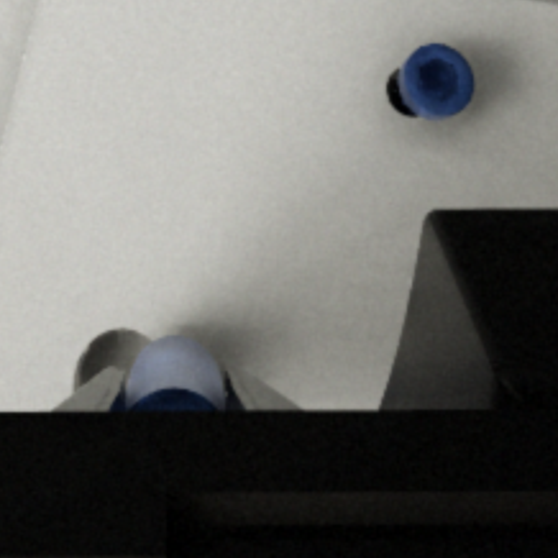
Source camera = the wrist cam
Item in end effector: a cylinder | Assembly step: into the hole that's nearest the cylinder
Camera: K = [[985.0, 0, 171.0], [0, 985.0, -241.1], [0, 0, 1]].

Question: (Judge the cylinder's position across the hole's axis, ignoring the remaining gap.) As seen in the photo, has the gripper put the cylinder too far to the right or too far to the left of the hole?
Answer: It has put it too far to the right.
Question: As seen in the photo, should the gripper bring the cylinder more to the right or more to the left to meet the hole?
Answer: It should bring it more to the left.
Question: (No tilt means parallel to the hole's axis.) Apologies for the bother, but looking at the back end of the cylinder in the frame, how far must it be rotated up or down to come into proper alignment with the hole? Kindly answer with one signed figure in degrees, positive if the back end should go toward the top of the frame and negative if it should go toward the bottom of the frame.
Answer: +3°
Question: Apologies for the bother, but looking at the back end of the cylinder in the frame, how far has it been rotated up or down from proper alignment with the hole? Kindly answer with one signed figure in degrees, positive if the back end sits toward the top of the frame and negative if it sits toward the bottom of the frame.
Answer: -3°
